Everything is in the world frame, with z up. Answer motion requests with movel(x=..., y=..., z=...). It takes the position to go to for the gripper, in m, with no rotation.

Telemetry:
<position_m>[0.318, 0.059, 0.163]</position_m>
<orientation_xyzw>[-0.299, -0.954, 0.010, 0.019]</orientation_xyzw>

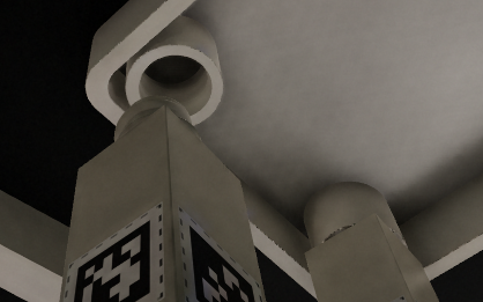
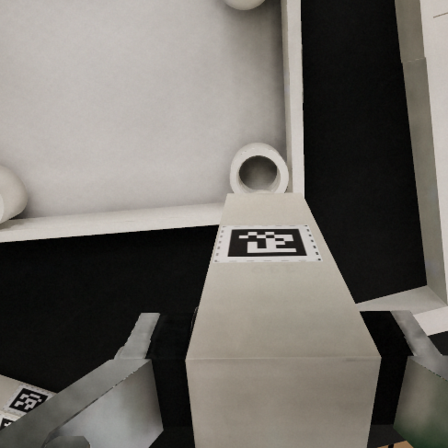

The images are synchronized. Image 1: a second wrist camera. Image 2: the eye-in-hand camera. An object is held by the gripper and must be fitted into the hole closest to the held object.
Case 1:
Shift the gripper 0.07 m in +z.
movel(x=0.318, y=0.059, z=0.233)

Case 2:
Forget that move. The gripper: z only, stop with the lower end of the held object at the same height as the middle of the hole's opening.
movel(x=0.318, y=0.059, z=0.130)
